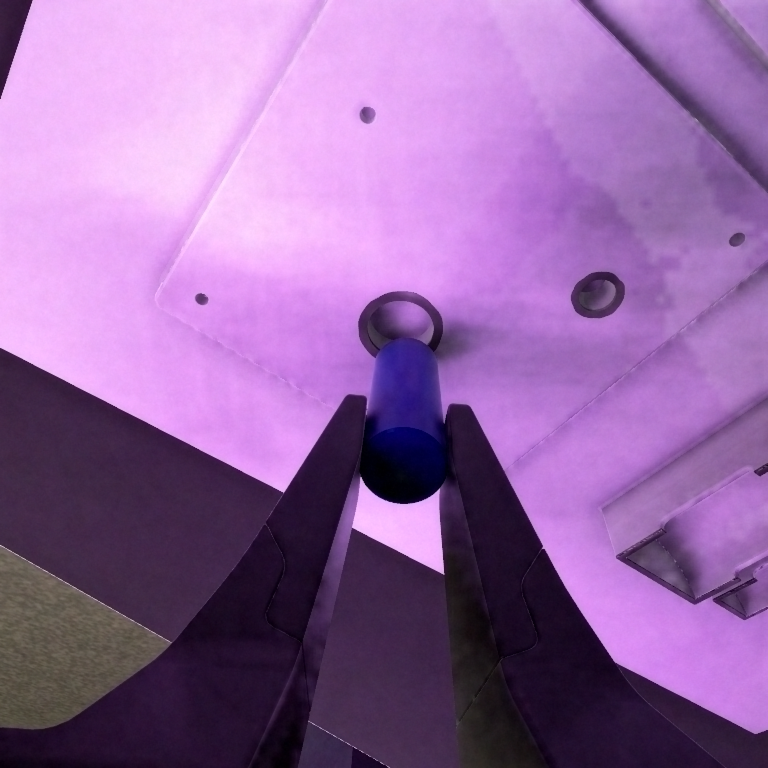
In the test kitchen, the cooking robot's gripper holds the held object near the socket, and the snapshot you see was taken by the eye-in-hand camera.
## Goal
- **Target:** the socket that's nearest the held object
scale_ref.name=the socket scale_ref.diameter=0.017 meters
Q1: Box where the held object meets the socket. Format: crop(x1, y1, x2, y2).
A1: crop(170, 220, 550, 600)
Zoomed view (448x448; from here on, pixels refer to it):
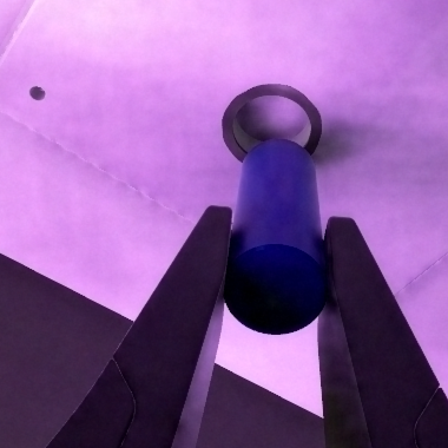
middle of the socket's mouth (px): (271, 129)
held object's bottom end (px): (278, 173)
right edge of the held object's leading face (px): (315, 174)
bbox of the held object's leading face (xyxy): [241, 137, 315, 207]
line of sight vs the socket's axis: 32°
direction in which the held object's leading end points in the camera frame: [0.04, -0.39, 0.92]
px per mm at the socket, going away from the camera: 3.9
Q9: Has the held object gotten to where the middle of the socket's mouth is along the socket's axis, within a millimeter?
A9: no
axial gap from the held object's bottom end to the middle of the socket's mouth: 7.5 mm
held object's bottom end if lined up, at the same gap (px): (270, 148)
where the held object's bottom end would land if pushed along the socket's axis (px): (278, 153)
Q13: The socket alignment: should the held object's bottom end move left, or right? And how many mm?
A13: left, 1.8 mm
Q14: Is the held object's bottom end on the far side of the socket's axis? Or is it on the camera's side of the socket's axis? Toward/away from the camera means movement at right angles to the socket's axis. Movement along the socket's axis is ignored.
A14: far side
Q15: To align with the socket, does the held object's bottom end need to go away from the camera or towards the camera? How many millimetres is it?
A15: towards, 6.2 mm
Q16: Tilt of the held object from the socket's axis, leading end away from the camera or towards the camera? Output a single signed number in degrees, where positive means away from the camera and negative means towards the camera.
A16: 14
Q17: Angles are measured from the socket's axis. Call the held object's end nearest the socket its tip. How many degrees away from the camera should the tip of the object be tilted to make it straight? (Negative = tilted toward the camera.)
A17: -14°
